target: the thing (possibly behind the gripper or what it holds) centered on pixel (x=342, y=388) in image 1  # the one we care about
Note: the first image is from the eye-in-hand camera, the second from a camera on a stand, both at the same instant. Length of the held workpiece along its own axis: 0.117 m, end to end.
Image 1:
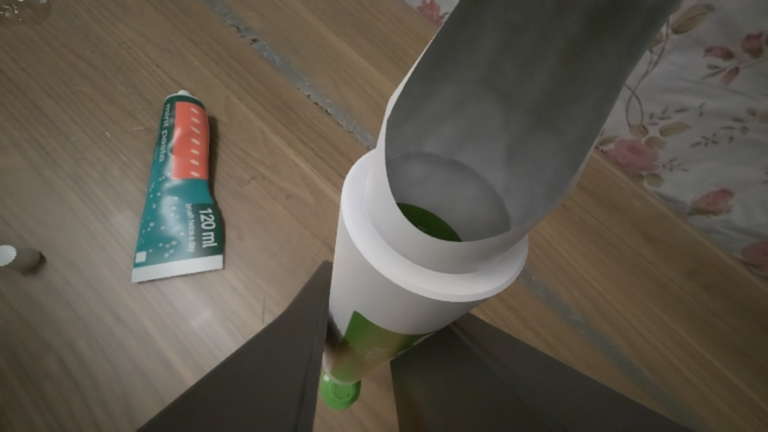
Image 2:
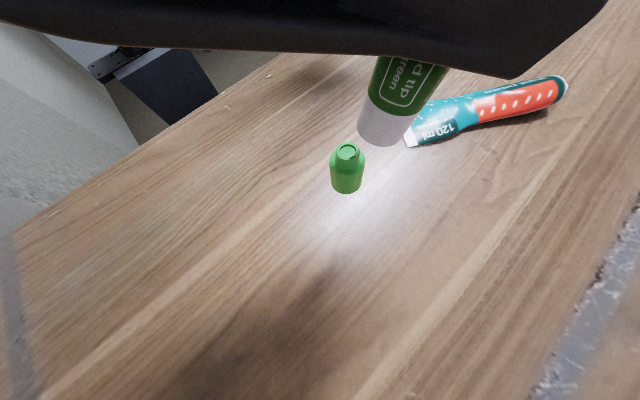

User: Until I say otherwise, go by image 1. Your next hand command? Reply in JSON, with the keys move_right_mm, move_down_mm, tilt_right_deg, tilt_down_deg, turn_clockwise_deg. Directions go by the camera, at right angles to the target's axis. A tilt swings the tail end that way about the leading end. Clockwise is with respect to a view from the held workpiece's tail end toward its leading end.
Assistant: {"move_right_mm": 0.3, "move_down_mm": 10.9, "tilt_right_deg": 0, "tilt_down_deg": 10, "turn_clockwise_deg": 0}
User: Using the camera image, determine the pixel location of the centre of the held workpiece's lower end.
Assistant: [346, 357]
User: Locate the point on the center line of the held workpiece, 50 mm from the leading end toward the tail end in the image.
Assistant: [367, 322]
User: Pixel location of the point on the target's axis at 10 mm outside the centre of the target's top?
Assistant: [345, 392]
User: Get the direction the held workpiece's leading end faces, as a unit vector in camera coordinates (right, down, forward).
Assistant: [-0.20, 0.57, 0.80]
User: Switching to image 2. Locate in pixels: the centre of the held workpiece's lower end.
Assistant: [379, 128]
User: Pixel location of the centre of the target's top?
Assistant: [347, 150]
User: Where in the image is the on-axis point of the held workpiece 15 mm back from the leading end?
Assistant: [397, 91]
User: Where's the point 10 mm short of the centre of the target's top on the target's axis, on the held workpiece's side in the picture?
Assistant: [348, 134]
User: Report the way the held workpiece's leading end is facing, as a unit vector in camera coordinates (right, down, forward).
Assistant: [-0.07, 0.38, 0.92]
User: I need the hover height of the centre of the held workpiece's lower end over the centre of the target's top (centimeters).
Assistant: 1.2 cm
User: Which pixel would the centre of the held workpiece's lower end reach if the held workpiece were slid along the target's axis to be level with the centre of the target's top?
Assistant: [373, 150]
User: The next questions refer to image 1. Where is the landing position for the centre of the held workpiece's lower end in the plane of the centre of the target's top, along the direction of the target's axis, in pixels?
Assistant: [343, 356]
